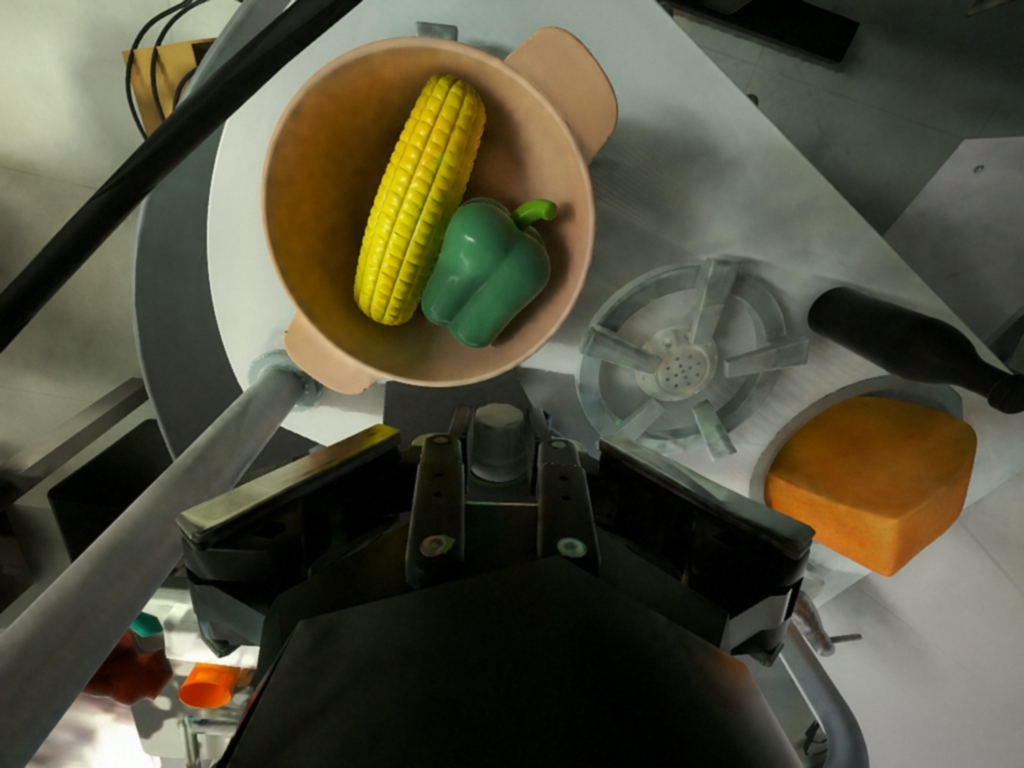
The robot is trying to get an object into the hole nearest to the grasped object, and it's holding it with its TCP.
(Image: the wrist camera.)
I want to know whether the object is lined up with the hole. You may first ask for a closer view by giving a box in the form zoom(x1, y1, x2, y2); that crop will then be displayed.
zoom(430, 360, 590, 520)
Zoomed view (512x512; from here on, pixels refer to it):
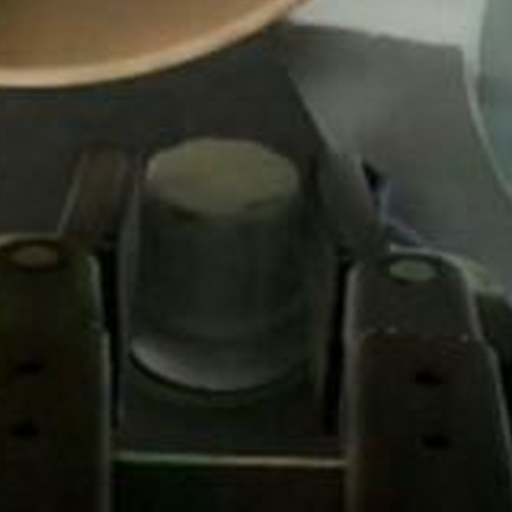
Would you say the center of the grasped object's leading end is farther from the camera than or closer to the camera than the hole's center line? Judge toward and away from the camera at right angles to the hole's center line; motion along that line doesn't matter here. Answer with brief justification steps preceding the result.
Leading end at (219, 330), hole at (220, 322)
Gap along the axis ≈ 2.4 mm
Pushed straight in, it lands at (220, 345)
Its miss has a component of 22.2 px closer to the camera
Scale that way ≈ 4.78 px/mm
Offset = 22.2 / 4.78 = 4.6 mm
=> closer
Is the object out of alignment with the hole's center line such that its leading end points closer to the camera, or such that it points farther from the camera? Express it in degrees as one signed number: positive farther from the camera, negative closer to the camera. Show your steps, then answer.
If it were straight, the object would be seen about 51° from end-on
It's seen about 52° from end-on
Its back end leans 52 - 51 = 1° farther from the camera, so its leading end points closer to the camera
=> -1
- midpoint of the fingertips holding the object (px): (218, 211)
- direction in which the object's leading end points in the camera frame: [-0.02, 0.89, 0.46]
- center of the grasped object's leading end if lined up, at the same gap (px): (219, 308)
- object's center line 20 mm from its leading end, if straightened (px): (211, 203)
